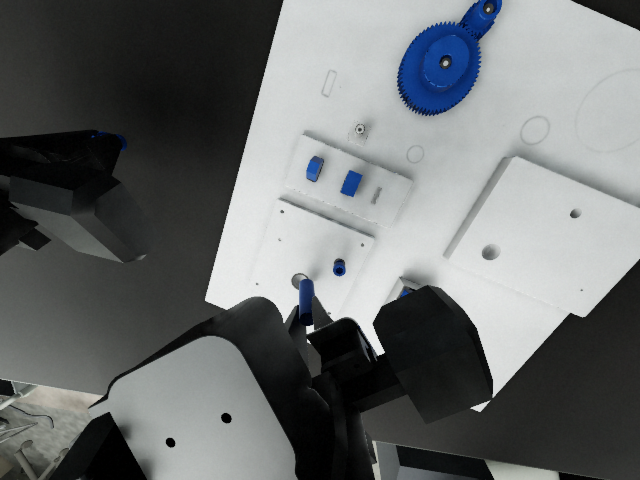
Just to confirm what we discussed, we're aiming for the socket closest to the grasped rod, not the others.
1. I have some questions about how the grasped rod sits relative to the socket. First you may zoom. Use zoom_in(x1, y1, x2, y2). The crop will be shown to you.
zoom_in(260, 250, 360, 350)
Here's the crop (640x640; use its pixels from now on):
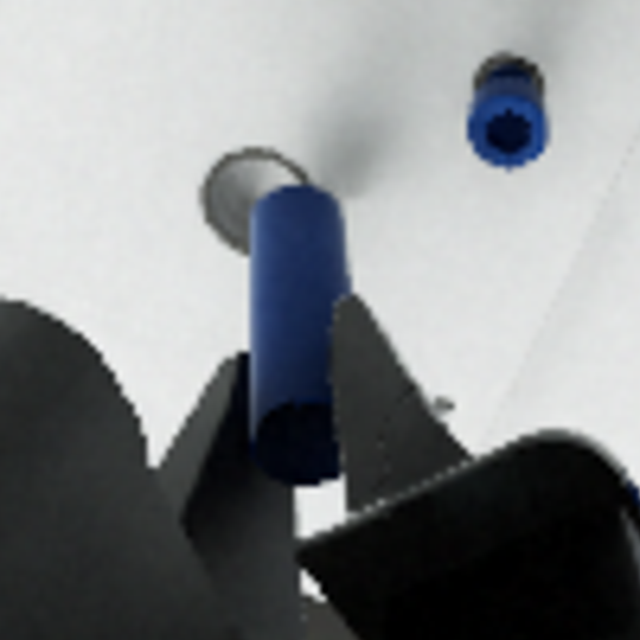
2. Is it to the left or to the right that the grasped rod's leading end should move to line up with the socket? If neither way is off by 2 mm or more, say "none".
Left
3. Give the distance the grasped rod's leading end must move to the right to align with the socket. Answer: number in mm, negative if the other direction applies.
-7.2
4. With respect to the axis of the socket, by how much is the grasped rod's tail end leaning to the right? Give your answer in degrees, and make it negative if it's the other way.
14
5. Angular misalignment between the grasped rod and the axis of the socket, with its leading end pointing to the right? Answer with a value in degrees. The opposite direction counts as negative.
-14
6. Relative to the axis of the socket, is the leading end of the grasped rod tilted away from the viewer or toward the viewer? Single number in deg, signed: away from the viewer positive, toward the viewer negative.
-5
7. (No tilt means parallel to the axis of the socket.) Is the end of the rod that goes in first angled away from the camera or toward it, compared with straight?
toward
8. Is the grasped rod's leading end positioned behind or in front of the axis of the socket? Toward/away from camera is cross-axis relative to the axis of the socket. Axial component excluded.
In front
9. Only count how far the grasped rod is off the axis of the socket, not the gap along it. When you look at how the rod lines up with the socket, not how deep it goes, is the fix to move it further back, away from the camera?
Yes
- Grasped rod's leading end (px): (296, 221)
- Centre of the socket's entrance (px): (258, 203)
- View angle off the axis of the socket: 29°
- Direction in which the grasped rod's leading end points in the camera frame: [-0.10, -0.41, 0.91]
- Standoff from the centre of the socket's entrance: 9.4 mm
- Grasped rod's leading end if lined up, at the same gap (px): (247, 229)
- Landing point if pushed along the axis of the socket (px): (305, 195)
